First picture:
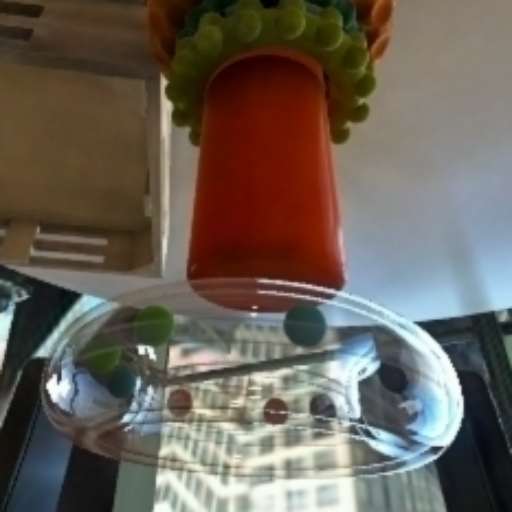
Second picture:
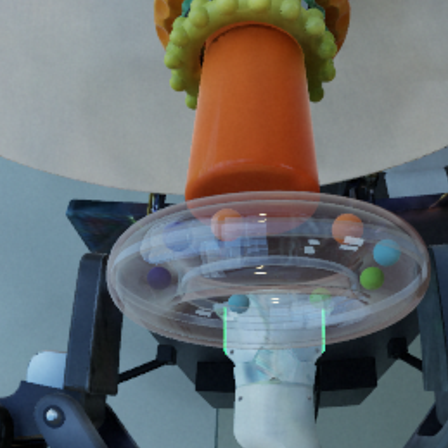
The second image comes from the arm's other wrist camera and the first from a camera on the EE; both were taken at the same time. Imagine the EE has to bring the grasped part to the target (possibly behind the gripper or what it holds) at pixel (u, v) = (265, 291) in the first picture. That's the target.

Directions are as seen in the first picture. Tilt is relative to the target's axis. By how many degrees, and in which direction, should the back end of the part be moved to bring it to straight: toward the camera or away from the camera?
5°, away from the camera
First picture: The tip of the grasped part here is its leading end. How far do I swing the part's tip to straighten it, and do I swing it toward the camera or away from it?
5°, toward the camera
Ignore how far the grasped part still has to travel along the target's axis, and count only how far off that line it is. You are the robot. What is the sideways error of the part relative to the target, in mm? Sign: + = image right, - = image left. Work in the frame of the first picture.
-4.6 mm
